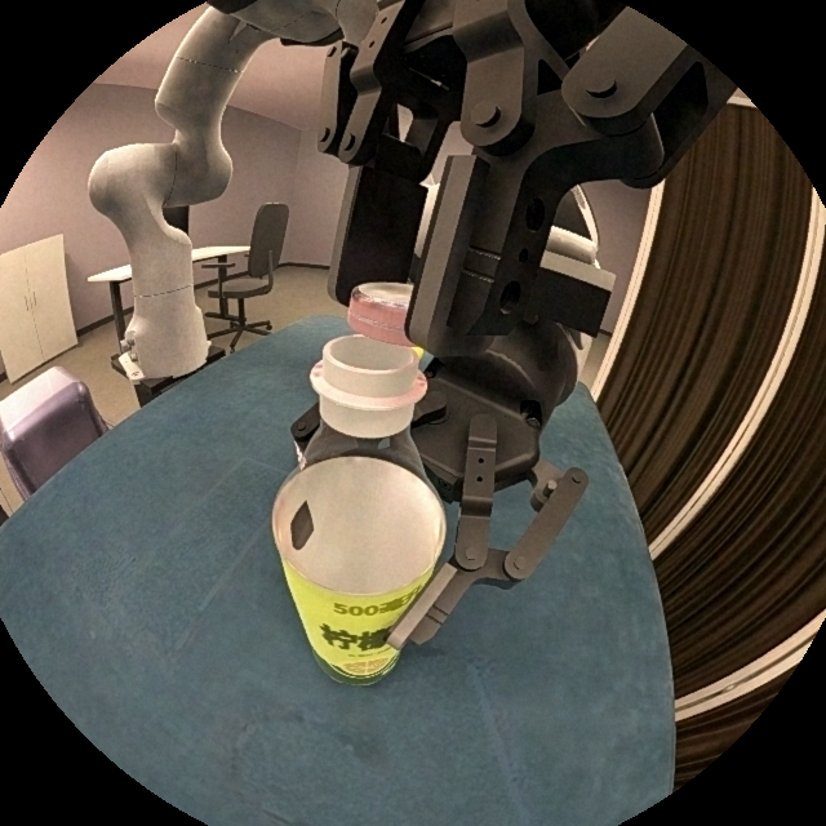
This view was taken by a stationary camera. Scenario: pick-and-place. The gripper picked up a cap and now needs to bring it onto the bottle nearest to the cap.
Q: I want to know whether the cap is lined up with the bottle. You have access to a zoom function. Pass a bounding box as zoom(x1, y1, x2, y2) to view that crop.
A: zoom(280, 230, 530, 480)
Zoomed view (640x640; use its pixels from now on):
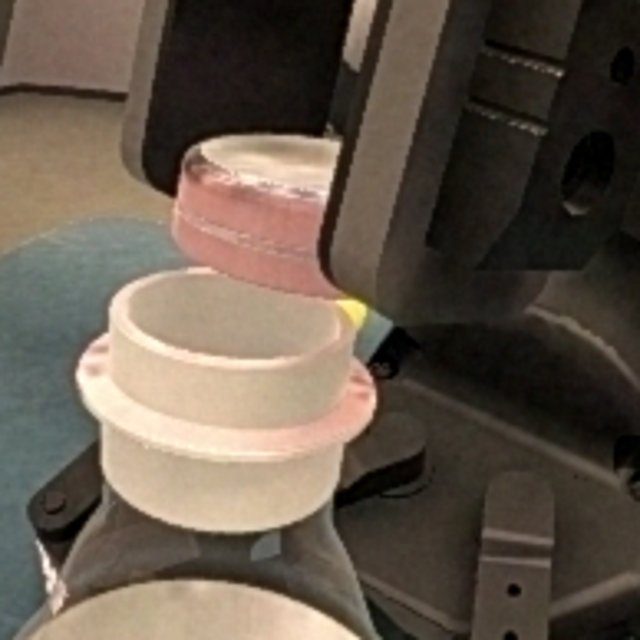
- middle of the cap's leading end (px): (317, 246)
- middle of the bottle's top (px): (233, 309)
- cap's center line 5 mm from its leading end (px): (325, 197)
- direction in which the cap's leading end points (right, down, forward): [-0.16, 0.82, 0.54]
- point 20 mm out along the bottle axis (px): (255, 111)
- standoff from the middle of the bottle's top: 7 mm
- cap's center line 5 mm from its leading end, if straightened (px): (325, 197)
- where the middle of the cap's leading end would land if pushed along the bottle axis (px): (307, 314)
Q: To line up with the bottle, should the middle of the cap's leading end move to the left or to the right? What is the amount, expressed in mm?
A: left, 7 mm
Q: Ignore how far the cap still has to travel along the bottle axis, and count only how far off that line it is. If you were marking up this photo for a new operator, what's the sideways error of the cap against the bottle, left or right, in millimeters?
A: Right, 7 mm
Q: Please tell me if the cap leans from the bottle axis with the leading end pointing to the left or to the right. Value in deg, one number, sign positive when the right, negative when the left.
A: -1
